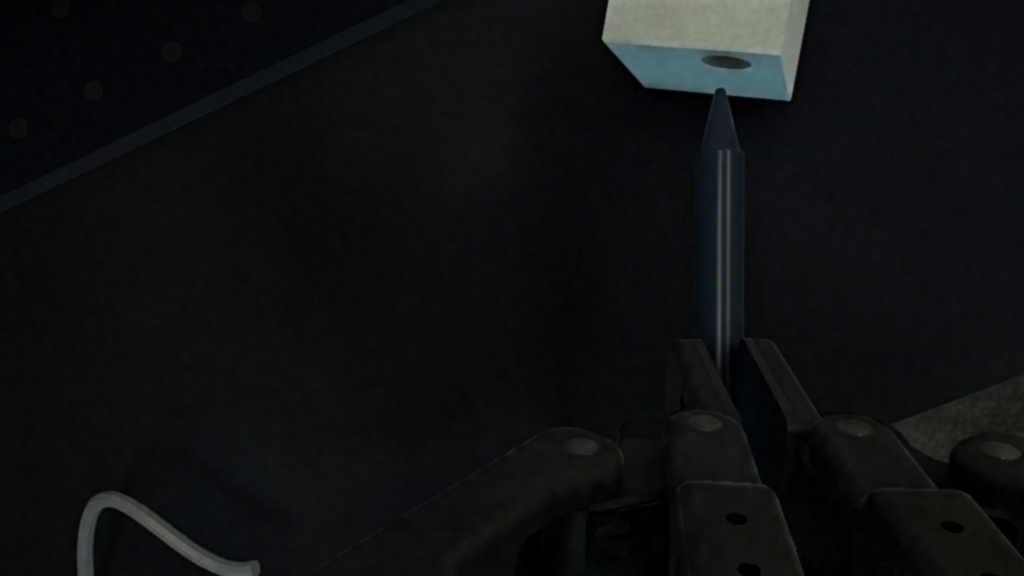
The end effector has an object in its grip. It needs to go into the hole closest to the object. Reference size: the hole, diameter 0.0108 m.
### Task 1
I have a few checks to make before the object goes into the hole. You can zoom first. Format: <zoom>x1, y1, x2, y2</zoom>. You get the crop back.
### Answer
<zoom>560, 0, 890, 330</zoom>
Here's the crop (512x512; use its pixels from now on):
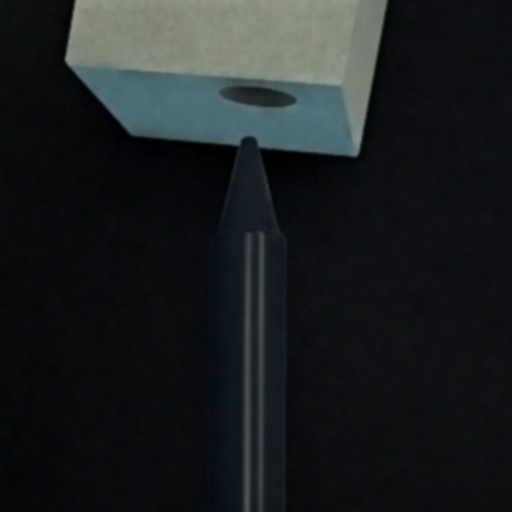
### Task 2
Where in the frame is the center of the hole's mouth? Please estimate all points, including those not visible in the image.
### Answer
(257, 96)
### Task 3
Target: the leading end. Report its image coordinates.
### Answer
(248, 137)
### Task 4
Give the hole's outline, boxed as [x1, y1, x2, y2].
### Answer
[218, 86, 296, 107]
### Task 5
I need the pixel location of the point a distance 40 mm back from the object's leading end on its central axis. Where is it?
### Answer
(246, 427)
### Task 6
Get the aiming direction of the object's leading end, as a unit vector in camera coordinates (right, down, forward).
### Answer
[0.04, -0.99, 0.12]
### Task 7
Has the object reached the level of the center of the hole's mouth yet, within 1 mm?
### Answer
No
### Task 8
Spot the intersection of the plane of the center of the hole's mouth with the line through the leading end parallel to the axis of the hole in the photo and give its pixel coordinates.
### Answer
(258, 85)
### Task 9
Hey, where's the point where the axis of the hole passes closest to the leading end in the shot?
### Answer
(248, 147)
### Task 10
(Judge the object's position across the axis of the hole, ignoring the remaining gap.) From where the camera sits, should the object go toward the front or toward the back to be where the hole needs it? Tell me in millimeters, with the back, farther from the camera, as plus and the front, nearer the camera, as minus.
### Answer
+6.3 mm
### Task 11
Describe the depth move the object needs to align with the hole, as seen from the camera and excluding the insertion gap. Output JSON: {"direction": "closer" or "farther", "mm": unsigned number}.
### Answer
{"direction": "farther", "mm": 6.3}
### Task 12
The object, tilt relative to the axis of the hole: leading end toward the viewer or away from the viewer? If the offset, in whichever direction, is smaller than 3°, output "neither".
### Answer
Away
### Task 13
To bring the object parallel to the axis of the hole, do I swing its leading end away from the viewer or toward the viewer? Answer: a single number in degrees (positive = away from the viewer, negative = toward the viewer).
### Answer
-8
